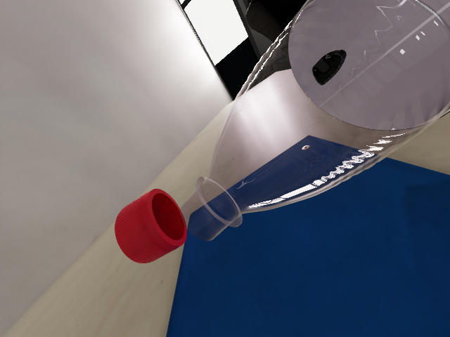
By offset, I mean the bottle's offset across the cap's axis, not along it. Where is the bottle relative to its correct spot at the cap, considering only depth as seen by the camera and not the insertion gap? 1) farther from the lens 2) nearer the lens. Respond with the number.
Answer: 1
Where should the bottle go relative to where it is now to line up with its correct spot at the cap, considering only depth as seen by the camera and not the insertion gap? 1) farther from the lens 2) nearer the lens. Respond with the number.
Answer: 2
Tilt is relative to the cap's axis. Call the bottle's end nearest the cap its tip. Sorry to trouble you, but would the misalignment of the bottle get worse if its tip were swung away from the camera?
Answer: Yes
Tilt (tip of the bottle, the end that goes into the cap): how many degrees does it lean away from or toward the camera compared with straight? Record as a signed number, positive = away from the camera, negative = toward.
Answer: 16°
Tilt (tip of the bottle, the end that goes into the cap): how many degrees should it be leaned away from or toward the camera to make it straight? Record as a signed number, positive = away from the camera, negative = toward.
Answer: -16°
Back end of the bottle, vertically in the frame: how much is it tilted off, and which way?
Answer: 13°, up
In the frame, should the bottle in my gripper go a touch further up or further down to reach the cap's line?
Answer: up
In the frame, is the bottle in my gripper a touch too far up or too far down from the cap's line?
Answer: down
